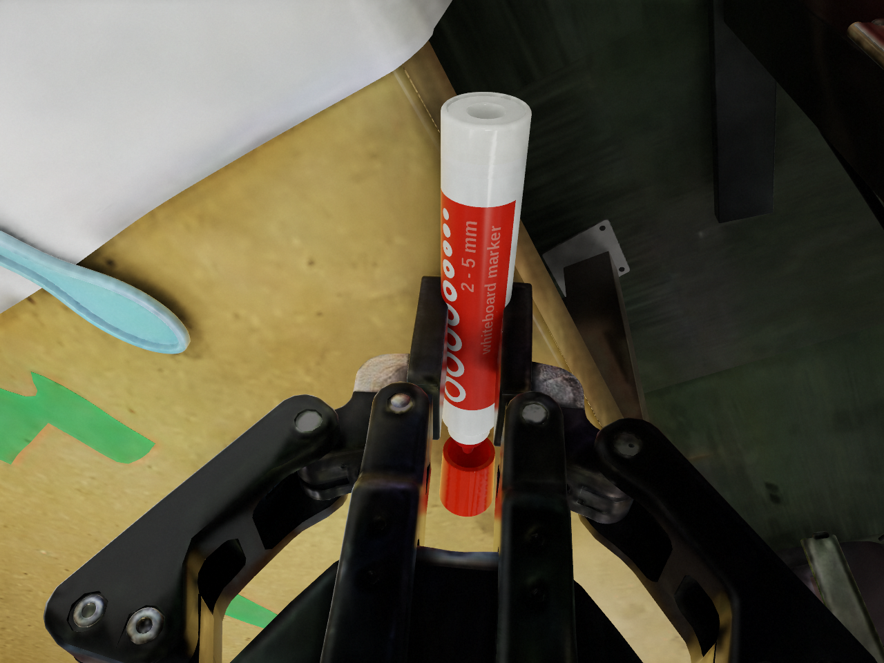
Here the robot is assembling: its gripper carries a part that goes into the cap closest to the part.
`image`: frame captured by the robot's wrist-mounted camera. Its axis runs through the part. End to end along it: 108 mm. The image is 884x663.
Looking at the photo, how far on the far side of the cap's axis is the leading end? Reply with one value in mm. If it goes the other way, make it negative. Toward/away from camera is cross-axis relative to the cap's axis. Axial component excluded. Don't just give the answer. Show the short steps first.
Leading end at (467, 449), cap at (469, 450)
Gap along the axis ≈ 2.8 mm
Pushed straight in, it lands at (467, 455)
Its miss has a component of 4.9 px to the near side
Scale that way ≈ 2.51 px/mm
Offset = 4.9 / 2.51 = 2.0 mm
Final answer: -2.0
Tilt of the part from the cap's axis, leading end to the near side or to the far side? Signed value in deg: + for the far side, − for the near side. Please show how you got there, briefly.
If it were straight, the part would be seen about 40° from end-on
It's seen about 39° from end-on
Its back end leans 40 - 39 = 1° to the near side, so its leading end points to the far side
Final answer: 1
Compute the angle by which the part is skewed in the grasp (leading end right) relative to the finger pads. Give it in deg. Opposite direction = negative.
0
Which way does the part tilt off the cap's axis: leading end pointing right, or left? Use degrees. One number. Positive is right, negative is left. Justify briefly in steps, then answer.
Leading end at (467, 449)
50 mm back along its center line: (474, 326)
If it were straight, that would be at (475, 325)
The difference has a component of 1.4 px left
At about 3.86 px/mm, that's 1.4 / 3.86 = 0.4 mm
Its back end leans asin(0.4 / 50) = 0° that way
Final answer: 0
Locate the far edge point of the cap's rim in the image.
(470, 433)
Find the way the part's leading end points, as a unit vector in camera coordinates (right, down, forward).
[-0.01, 0.76, 0.66]
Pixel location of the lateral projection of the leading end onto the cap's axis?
(469, 444)
